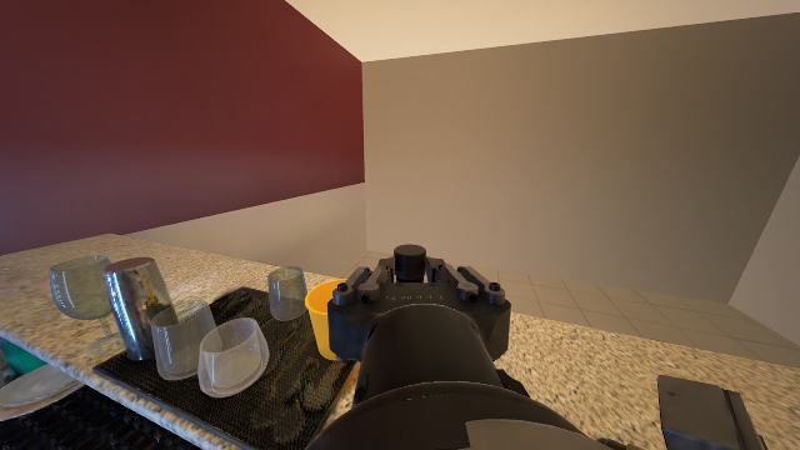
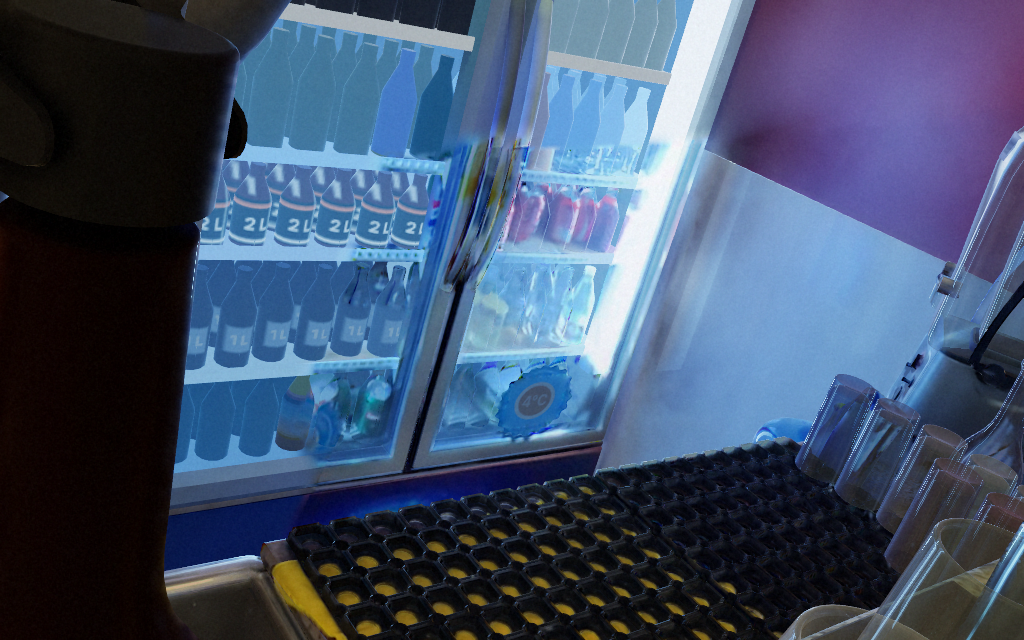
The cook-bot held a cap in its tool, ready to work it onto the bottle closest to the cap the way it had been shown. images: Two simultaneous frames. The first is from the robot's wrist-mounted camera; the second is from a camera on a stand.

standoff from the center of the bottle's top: 4.8 mm
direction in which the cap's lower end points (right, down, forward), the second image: [-0.28, 0.89, 0.37]

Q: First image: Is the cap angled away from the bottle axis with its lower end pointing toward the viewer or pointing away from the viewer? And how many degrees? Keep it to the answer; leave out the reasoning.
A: 1° toward

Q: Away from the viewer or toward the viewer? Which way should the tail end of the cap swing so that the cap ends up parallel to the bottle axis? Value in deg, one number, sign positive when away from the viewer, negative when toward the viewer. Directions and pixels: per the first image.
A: -1
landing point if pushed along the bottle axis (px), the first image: (409, 276)
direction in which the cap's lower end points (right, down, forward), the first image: [0.00, 0.96, 0.26]
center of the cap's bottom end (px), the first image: (409, 272)
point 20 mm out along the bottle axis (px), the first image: (410, 257)
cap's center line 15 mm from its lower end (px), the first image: (409, 258)
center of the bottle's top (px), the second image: (103, 217)
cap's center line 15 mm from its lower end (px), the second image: (118, 85)

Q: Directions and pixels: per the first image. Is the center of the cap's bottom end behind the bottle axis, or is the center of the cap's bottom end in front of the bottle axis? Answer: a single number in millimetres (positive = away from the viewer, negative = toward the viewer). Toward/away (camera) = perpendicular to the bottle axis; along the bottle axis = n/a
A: -0.7

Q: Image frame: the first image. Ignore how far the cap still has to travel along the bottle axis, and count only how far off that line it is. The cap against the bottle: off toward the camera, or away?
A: toward the camera
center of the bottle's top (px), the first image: (409, 276)
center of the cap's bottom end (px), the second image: (105, 185)
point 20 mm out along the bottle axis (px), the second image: (115, 84)
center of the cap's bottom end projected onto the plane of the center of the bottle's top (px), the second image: (103, 215)
